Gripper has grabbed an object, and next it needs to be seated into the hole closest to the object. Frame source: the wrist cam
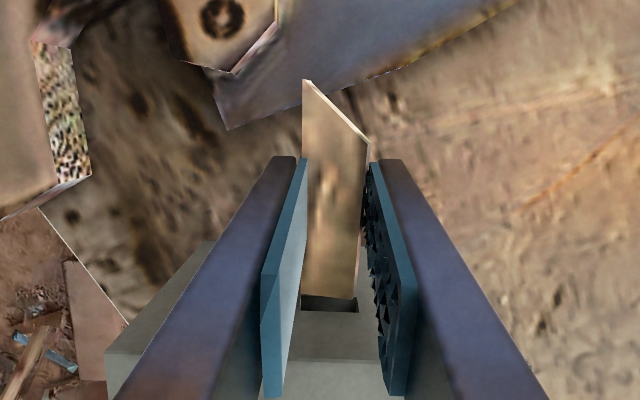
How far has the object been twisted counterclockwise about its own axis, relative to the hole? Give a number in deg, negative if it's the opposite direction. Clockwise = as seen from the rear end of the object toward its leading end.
-13

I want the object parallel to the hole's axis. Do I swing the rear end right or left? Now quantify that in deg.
0 degrees

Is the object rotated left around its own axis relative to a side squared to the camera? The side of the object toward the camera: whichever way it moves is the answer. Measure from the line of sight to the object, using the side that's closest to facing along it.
yes

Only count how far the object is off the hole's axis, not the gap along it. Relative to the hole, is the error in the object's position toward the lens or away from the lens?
Toward the lens

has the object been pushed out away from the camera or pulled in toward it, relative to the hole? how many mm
pulled in toward the camera, 3 mm

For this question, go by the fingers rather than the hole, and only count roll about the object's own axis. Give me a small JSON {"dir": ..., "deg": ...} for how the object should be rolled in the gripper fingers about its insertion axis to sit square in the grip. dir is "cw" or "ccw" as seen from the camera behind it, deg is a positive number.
{"dir": "ccw", "deg": 11}

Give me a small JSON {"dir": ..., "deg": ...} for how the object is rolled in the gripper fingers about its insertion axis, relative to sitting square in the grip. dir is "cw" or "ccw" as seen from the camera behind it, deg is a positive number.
{"dir": "cw", "deg": 11}

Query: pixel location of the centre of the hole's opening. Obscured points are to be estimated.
(329, 303)

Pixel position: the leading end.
(328, 291)

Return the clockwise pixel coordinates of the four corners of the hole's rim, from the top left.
(301, 295), (356, 297), (359, 312), (298, 310)

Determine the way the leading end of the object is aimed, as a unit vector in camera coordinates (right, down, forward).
[-0.04, 0.97, 0.24]

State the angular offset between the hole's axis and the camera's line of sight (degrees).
61 degrees

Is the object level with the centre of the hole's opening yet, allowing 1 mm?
no

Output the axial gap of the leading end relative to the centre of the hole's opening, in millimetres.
5 mm

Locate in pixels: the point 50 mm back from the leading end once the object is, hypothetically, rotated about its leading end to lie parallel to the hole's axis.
(336, 95)

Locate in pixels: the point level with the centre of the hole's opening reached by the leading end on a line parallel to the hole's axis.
(328, 310)

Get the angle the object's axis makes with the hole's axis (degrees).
0 degrees
